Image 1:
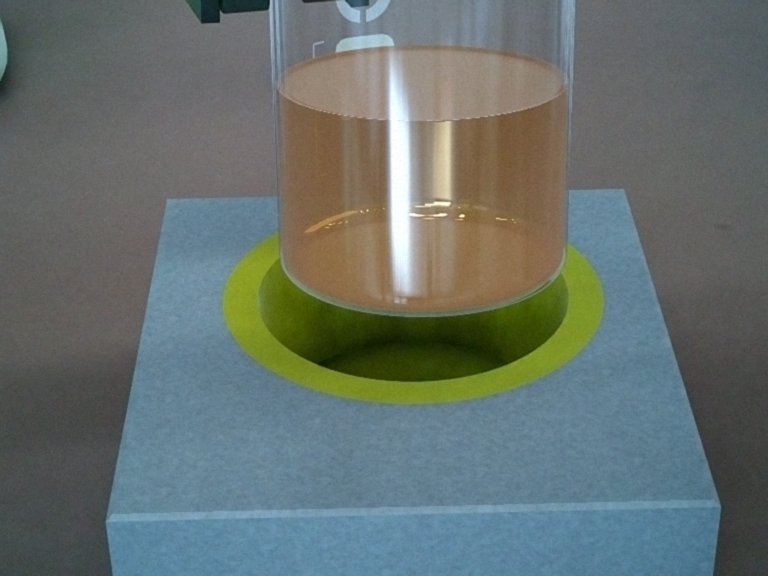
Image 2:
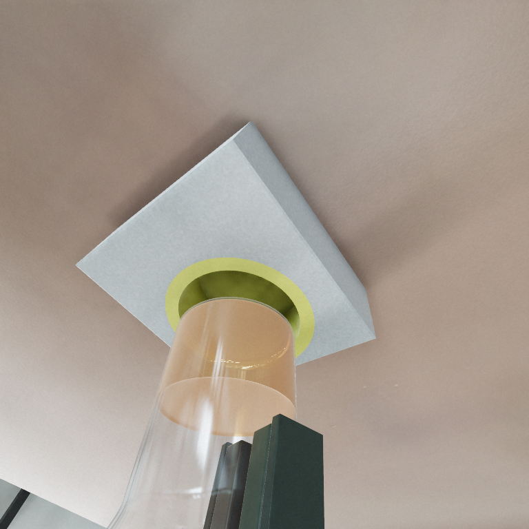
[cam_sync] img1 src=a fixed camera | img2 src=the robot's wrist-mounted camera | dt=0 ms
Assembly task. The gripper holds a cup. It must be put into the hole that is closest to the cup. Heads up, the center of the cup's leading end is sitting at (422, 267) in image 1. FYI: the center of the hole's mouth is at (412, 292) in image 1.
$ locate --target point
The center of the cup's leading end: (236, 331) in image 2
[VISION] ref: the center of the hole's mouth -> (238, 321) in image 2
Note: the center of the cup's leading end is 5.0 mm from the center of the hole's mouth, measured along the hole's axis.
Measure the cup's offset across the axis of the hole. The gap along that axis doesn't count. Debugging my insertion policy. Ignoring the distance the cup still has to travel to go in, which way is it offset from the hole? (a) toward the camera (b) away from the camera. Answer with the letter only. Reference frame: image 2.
b

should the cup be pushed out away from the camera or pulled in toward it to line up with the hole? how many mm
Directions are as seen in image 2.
pulled in toward the camera, 4 mm

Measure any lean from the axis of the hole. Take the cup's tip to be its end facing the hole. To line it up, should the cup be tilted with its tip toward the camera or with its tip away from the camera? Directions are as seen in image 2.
Tilt it 6° with its tip away from the camera.

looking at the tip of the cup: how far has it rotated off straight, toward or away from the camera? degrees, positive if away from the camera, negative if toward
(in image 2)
-6°

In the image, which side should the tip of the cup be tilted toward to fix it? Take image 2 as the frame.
Right

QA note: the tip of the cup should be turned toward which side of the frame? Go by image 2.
Right
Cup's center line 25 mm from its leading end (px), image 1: (422, 169)
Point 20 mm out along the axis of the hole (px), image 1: (412, 220)
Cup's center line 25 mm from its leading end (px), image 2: (231, 370)
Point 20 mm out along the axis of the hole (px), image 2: (230, 346)
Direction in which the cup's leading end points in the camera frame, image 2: [0.04, -0.67, 0.74]
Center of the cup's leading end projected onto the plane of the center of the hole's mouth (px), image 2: (238, 325)
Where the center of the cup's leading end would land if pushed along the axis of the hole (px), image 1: (422, 285)
